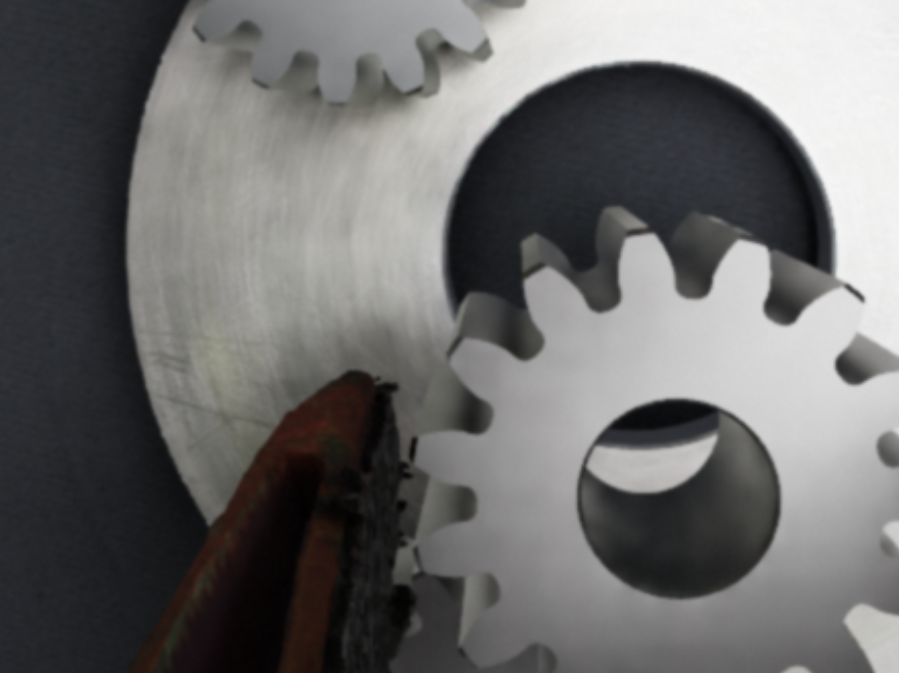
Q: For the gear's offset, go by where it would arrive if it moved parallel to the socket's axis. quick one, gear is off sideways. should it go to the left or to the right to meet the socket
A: to the right
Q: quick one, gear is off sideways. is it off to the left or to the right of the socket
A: to the left
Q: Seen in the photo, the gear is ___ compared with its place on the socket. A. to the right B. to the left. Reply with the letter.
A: B
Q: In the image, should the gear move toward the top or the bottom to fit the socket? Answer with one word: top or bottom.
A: top
